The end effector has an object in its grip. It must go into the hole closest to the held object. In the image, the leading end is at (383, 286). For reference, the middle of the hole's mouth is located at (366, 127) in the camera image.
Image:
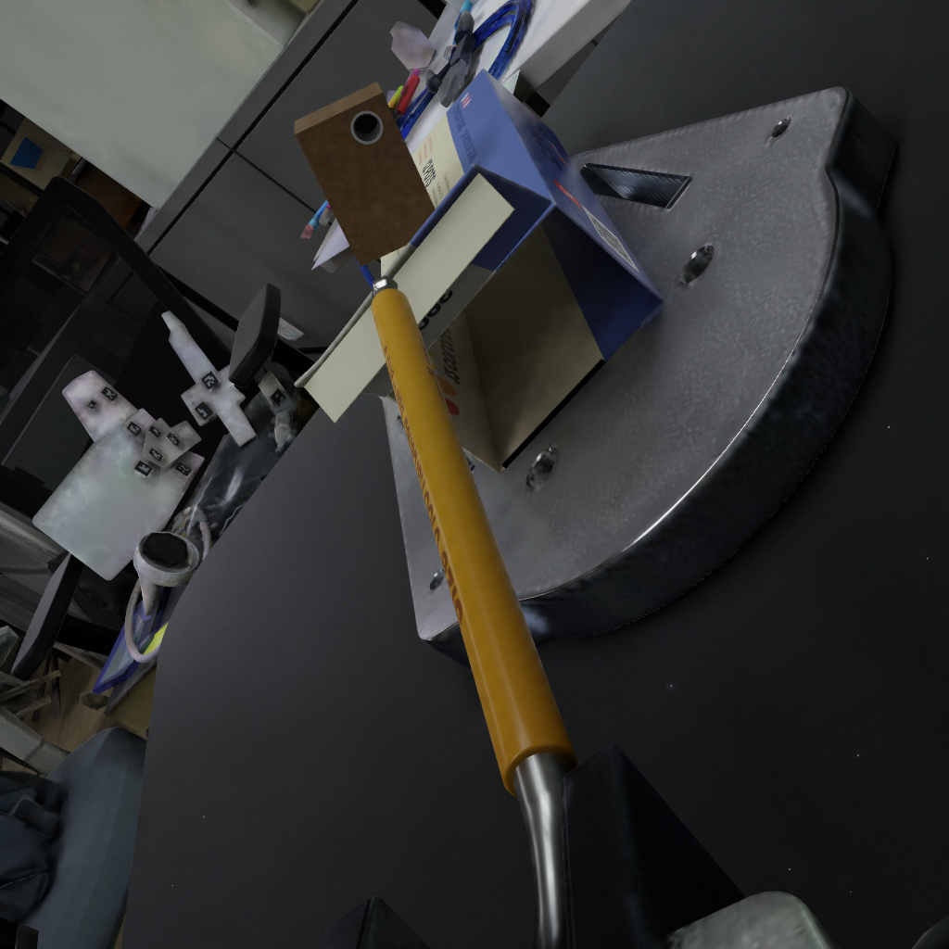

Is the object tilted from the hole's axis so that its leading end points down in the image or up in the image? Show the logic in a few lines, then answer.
Leading end at (383, 286)
50 mm back along its center line: (416, 387)
If it were straight, that would be at (404, 370)
The difference has a component of 17.6 px down in the image
At about 5.57 px/mm, that's 17.6 / 5.57 = 3.2 mm
Its tail end leans asin(3.2 / 50) = 4° that way, so its leading end points up in the image
Answer: up
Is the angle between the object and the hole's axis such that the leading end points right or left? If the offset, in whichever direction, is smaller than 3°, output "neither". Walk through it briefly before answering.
Leading end at (383, 286)
50 mm back along its center line: (416, 387)
If it were straight, that would be at (404, 370)
The difference has a component of 11.9 px right
At about 5.94 px/mm, that's 11.9 / 5.94 = 2.0 mm
Its tail end leans asin(2.0 / 50) = 2° that way, so its leading end points left
Answer: neither
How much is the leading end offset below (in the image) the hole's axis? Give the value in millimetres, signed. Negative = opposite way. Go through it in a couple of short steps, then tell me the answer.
Leading end at (383, 286), hole at (366, 127)
Gap along the axis ≈ 143.2 mm
Pushed straight in, it lands at (353, 159)
Its miss has a component of 31.9 px down in the image
Scale that way ≈ 3.22 px/mm
Offset = 31.9 / 3.22 = 9.9 mm
Answer: 9.9
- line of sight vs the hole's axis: 9°
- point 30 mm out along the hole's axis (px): (372, 143)
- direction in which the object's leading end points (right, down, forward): [-0.18, -0.49, 0.85]
